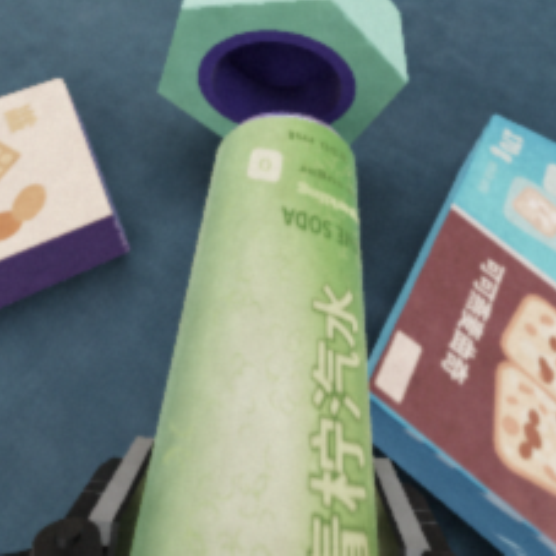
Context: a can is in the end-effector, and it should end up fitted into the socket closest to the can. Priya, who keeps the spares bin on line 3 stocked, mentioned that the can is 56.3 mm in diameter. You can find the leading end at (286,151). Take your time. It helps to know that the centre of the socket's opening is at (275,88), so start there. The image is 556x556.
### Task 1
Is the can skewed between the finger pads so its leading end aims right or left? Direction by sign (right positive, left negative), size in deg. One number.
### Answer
1
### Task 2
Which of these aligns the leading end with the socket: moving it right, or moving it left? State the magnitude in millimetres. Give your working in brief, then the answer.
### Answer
Leading end at (286,151), socket at (275,88)
Gap along the axis ≈ 31.7 mm
Pushed straight in, it lands at (291,93)
Its miss has a component of 16.4 px right
Scale that way ≈ 2.16 px/mm
Offset = 16.4 / 2.16 = 7.6 mm
=> 7.6 mm left
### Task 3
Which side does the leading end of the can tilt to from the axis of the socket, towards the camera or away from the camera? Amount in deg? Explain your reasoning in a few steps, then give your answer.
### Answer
If it were straight, the can would be seen about 57° from end-on
It's seen about 51° from end-on
Its tail end leans 57 - 51 = 6° towards the camera, so its leading end points away from the camera
=> 6 deg away
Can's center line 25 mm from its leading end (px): (282,203)
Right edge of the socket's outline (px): (340,95)
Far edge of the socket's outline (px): (272,126)
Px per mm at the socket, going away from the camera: 1.4
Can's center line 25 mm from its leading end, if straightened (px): (281,207)
